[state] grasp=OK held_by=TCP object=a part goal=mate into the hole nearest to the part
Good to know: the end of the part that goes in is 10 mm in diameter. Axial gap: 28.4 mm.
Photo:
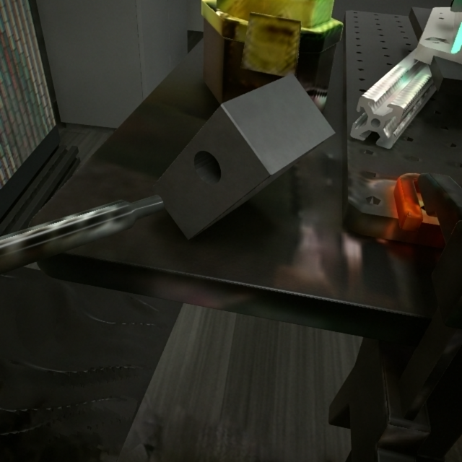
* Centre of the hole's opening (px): (207, 167)
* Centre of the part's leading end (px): (159, 203)
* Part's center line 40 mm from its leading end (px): (43, 241)
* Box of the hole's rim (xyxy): [193, 150, 221, 184]
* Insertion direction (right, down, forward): [0.63, -0.46, 0.63]
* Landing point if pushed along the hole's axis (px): (212, 172)

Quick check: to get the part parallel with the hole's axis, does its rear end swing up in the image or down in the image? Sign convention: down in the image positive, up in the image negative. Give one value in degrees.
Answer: 10

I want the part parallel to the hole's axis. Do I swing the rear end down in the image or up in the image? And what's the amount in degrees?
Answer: Down, 10°

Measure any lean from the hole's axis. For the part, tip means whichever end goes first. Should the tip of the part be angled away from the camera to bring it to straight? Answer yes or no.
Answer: yes

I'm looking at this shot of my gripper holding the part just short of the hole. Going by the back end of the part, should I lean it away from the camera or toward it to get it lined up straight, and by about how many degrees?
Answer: Toward the camera, 6°

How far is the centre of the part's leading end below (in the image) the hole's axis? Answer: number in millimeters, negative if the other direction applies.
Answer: 3

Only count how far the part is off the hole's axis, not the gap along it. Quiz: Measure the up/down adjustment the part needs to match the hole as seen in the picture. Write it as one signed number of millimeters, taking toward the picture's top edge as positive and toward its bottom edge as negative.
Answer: +3 mm

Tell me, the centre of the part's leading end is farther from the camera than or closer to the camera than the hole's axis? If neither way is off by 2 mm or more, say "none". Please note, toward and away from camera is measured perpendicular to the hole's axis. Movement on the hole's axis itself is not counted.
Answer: none

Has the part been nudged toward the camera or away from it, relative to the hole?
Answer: Toward it
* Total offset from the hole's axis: 3 mm
